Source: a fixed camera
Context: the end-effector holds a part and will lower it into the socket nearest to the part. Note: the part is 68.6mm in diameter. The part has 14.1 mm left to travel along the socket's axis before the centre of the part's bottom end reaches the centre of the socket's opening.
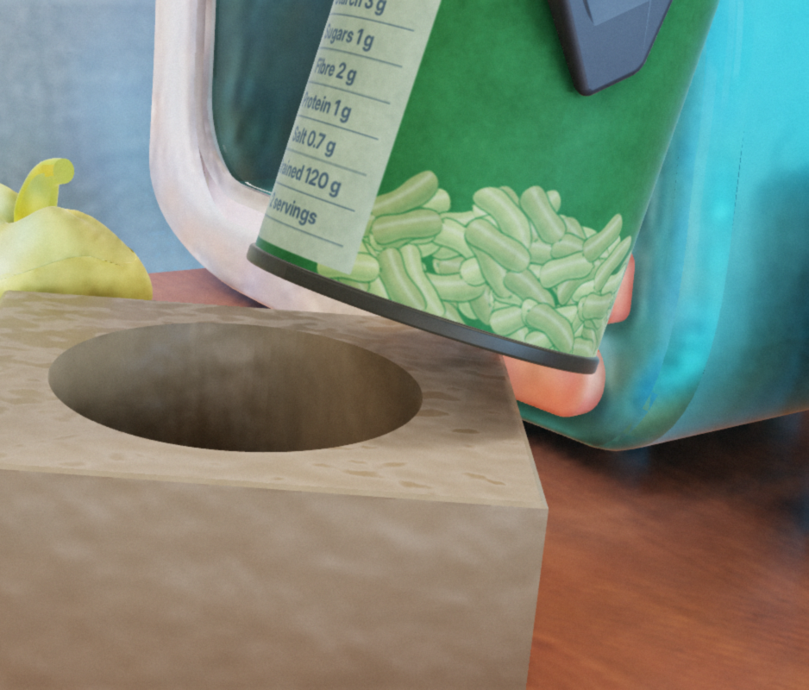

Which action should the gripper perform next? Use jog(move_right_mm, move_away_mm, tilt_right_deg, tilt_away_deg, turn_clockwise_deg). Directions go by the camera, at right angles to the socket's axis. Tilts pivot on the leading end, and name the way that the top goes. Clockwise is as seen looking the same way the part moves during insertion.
jog(-33.3, -6.2, -14, -12, 0)
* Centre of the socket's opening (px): [235, 381]
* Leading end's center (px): [419, 314]
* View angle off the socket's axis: 70.3 deg
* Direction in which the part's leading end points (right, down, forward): [-0.31, 0.94, 0.12]
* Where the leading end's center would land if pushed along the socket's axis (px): [412, 384]
